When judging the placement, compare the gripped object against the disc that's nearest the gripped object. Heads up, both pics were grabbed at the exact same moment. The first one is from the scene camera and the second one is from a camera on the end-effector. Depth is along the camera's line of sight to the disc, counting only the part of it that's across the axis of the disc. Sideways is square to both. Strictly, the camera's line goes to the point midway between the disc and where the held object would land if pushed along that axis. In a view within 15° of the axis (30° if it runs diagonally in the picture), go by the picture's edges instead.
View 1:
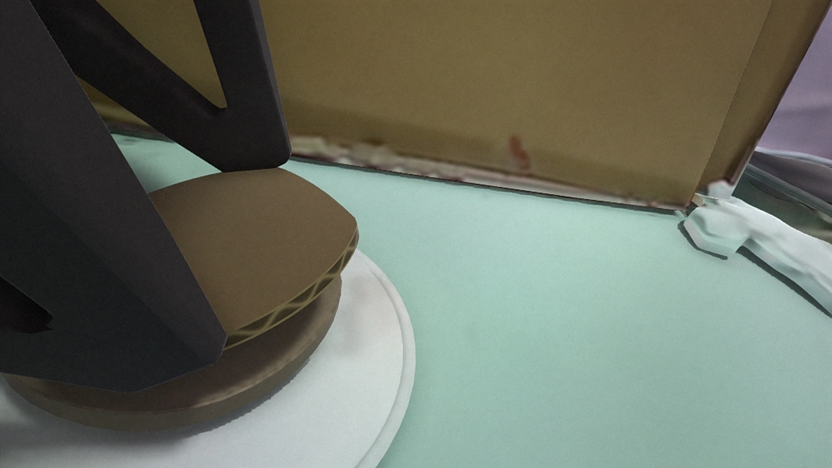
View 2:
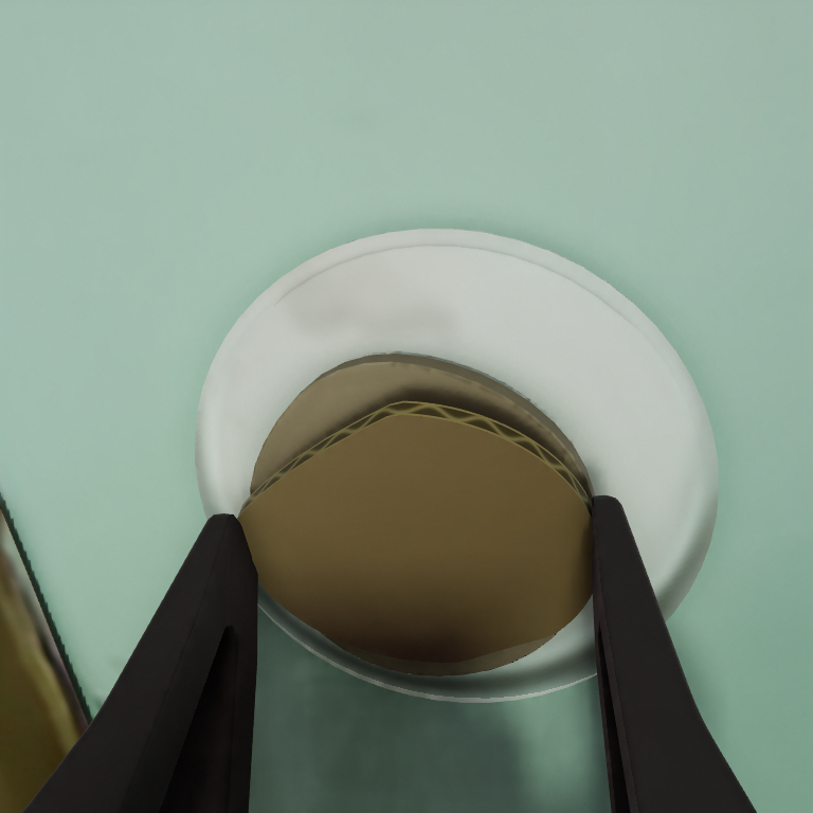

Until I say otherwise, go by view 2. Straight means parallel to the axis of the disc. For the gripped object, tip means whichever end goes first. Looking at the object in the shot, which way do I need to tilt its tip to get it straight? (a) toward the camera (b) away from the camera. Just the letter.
b
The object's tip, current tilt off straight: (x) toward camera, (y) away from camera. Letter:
x
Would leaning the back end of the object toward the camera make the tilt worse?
No
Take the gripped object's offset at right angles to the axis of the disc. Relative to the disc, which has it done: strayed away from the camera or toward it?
toward
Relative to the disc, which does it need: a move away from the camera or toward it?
away
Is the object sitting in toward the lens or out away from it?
in
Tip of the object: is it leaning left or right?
Left.
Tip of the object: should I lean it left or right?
Right.
